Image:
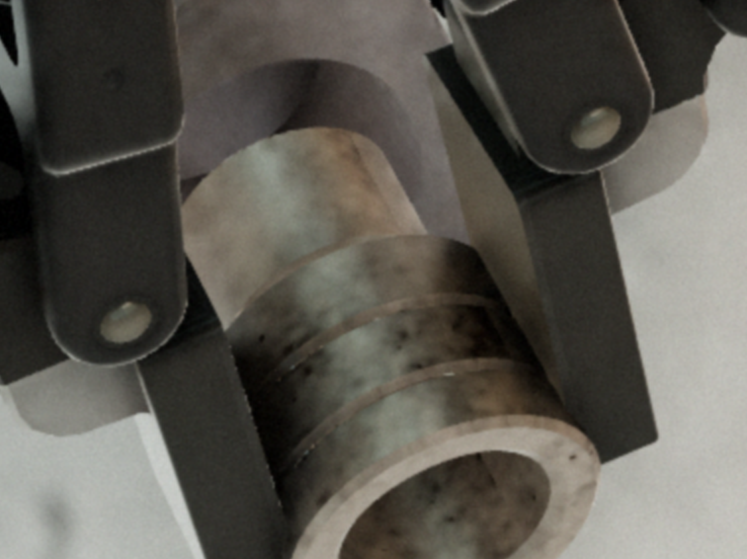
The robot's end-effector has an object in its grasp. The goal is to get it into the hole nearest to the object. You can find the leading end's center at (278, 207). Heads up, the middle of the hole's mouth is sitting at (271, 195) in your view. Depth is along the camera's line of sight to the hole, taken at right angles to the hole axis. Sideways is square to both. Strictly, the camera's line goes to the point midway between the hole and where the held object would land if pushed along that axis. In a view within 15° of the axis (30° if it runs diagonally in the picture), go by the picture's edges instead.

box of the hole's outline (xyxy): [119, 59, 421, 325]
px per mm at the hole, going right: 10.2
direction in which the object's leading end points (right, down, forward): [-0.34, -0.74, 0.58]
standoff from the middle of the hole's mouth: 2.6 mm
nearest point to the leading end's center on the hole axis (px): (280, 210)
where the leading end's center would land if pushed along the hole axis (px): (269, 192)

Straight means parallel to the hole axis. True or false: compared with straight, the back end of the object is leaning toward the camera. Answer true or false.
false

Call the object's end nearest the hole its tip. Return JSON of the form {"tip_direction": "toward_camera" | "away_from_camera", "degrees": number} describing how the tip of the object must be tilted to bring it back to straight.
{"tip_direction": "away_from_camera", "degrees": 10.4}

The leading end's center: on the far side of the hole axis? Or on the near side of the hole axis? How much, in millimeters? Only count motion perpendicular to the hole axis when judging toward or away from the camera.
near side, 0.5 mm

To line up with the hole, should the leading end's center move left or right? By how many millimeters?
0.0 mm
